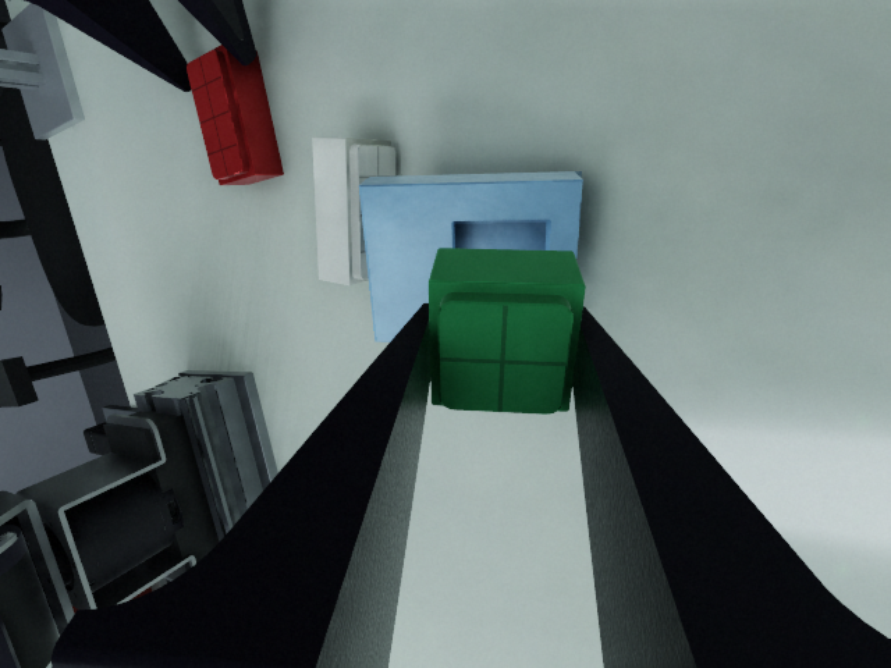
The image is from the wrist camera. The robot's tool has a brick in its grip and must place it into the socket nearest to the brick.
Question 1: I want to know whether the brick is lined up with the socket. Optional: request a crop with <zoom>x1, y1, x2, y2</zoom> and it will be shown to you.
<zoom>300, 140, 620, 460</zoom>
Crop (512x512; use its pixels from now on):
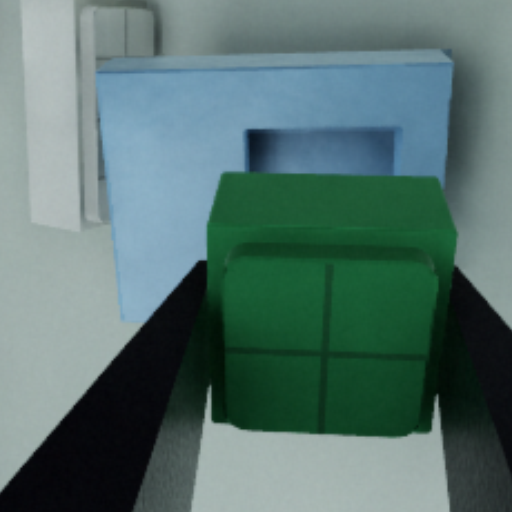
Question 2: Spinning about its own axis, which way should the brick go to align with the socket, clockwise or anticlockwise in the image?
It should go anticlockwise.
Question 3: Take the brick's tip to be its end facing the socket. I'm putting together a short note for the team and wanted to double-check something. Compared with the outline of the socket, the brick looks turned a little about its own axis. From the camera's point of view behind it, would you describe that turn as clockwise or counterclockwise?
Clockwise
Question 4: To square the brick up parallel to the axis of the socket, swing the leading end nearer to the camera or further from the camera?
further
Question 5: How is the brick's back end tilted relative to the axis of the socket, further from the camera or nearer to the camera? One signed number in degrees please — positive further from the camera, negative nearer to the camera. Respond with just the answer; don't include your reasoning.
+4
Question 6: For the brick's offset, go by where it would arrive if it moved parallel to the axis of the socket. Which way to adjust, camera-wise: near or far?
Far.
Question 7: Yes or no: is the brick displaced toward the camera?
Yes
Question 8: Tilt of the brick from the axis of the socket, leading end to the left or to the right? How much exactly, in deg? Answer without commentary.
1° right
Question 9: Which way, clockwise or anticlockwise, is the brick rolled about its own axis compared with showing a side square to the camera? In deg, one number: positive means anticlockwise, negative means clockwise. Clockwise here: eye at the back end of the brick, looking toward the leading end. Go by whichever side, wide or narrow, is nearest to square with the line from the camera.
-3
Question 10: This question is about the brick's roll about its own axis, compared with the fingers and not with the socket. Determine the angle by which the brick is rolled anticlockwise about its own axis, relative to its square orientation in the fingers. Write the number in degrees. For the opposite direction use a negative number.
-1
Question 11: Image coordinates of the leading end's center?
[324, 271]
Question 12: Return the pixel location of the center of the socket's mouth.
[321, 203]
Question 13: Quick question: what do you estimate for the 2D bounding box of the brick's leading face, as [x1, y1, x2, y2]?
[220, 171, 440, 362]
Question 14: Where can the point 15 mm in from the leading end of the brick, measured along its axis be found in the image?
[324, 319]
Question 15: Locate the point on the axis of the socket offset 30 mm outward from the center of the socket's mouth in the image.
[325, 251]
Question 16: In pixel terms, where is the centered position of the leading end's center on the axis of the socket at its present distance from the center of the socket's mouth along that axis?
[330, 326]
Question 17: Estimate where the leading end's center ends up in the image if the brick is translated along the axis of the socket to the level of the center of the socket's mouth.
[317, 163]
